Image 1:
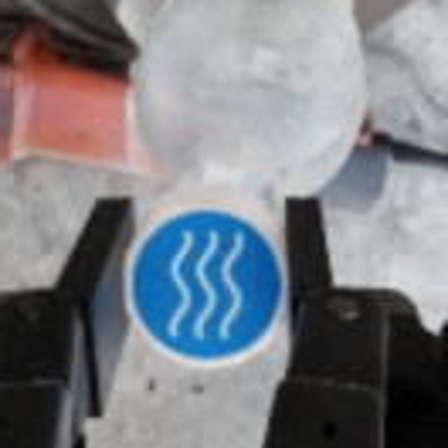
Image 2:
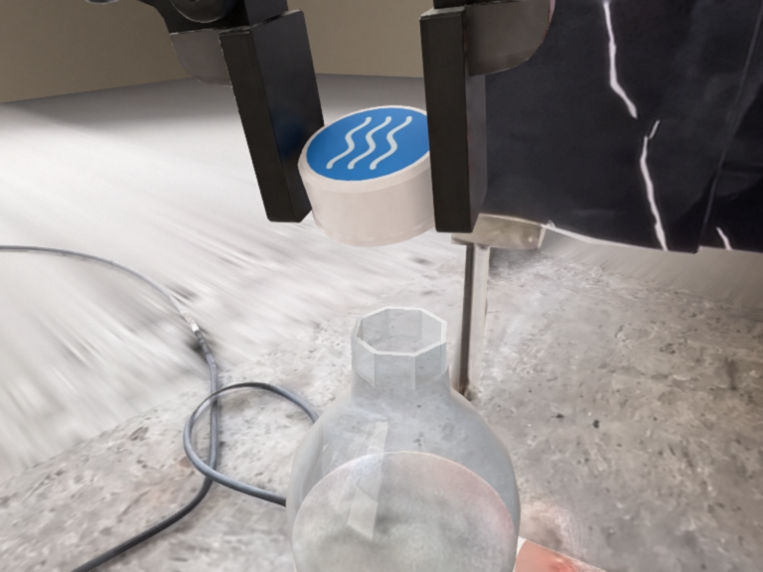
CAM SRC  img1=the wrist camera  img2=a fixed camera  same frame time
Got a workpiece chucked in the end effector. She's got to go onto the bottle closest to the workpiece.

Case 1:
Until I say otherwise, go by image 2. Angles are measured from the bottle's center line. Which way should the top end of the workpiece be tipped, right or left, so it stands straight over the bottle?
It should be tipped right.
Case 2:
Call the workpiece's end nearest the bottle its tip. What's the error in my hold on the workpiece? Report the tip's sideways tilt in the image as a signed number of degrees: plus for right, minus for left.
9.7°
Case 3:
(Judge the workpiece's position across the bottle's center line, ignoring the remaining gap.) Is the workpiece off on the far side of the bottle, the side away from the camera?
No
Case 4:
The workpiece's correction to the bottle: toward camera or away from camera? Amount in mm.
Away from camera, 8.5 mm.
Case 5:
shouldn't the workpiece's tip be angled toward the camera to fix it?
yes
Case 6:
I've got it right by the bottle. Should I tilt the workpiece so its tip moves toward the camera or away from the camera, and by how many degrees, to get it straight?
Tip toward the camera, 18.4°
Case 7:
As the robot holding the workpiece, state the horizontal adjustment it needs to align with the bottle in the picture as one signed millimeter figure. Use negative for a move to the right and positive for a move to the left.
-3.3 mm
